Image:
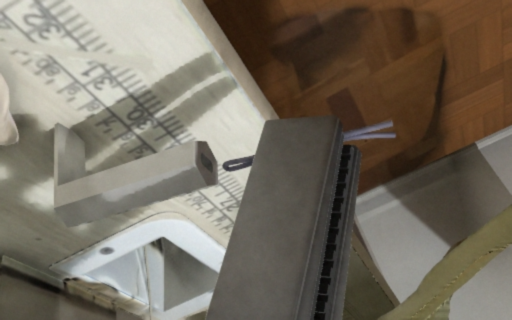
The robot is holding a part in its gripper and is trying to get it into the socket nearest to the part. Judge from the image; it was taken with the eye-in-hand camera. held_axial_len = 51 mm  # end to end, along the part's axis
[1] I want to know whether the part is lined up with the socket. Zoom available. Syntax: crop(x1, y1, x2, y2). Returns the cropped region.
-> crop(170, 140, 270, 240)
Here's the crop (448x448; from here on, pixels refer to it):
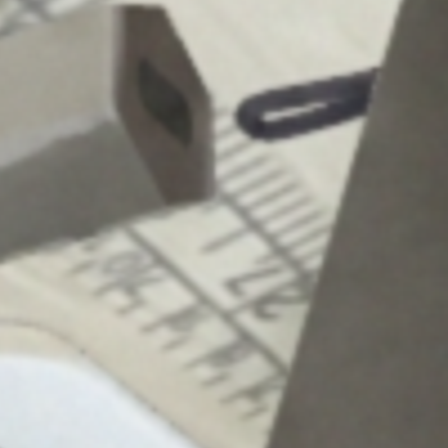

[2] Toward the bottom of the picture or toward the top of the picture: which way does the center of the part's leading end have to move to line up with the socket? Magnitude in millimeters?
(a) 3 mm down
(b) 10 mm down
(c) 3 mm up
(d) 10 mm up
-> c

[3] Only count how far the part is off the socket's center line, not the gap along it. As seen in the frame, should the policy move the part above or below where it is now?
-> Above

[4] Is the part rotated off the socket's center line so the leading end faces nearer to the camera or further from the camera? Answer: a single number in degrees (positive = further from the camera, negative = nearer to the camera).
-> 7

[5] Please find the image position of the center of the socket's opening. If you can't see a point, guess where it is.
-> (165, 103)

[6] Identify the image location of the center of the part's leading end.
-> (238, 125)

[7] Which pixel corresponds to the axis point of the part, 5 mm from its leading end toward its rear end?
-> (303, 109)

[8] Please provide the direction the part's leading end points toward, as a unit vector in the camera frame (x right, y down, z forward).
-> [-0.88, 0.22, 0.43]

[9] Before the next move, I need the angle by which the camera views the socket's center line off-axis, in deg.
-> 66

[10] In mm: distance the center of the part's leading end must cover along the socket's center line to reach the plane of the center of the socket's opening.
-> 4 mm

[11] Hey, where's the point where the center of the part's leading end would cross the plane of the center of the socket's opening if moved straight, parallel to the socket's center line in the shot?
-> (186, 141)

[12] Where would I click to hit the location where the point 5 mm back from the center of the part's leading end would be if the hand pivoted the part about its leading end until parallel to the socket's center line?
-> (306, 104)
